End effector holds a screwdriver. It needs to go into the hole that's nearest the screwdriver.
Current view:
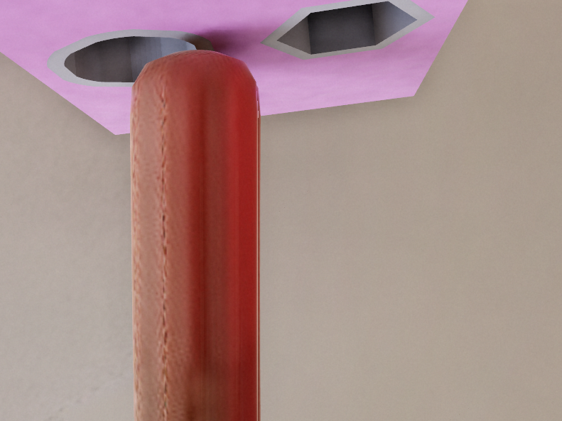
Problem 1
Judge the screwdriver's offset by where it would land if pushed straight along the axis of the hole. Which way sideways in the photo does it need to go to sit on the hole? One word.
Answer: left
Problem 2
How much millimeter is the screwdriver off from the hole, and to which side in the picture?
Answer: 8.8 mm to the right
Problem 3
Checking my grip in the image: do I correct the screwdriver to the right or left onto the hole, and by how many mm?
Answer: Left, 8.8 mm
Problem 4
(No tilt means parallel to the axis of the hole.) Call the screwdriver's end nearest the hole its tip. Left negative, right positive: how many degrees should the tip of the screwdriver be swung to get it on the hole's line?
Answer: -5°
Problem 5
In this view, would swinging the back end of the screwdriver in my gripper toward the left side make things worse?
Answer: Yes
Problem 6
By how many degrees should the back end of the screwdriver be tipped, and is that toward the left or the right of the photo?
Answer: 5°, toward the right.
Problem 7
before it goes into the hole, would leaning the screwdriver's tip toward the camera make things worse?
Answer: yes
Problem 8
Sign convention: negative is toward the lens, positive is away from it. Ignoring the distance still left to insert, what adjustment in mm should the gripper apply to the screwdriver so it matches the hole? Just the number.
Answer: 4.0
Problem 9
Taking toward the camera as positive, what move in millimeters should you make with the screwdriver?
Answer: -4.0 mm
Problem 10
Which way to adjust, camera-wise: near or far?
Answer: Far.
